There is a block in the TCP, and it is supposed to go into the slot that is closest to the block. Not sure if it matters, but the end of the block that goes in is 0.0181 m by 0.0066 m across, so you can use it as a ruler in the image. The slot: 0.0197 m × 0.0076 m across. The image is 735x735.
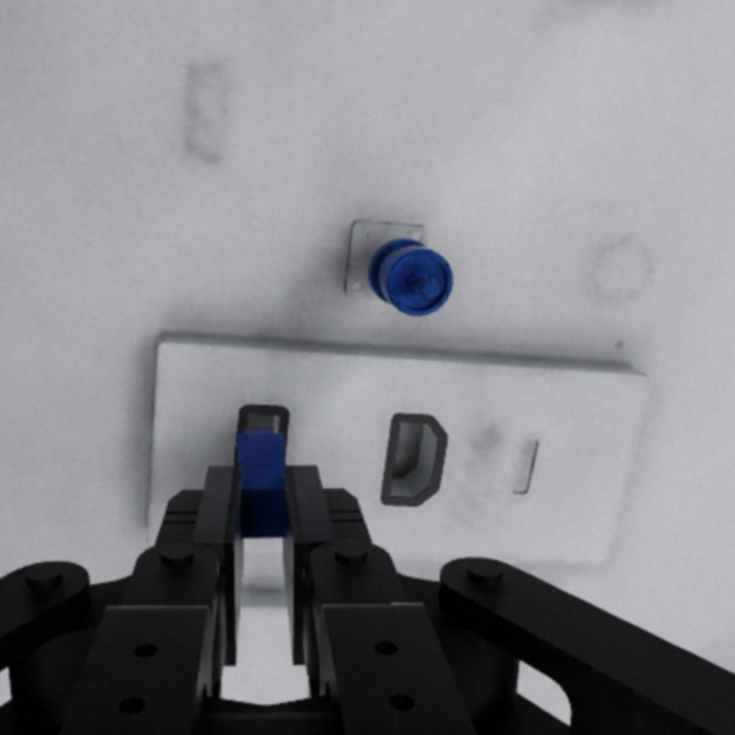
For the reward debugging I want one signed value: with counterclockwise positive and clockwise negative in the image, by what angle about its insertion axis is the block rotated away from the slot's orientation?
6°
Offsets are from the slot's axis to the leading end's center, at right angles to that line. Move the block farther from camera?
Yes
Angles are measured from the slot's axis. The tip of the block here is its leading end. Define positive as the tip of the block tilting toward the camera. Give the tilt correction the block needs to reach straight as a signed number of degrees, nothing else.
4
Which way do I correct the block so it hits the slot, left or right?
right
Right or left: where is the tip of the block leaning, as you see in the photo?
right
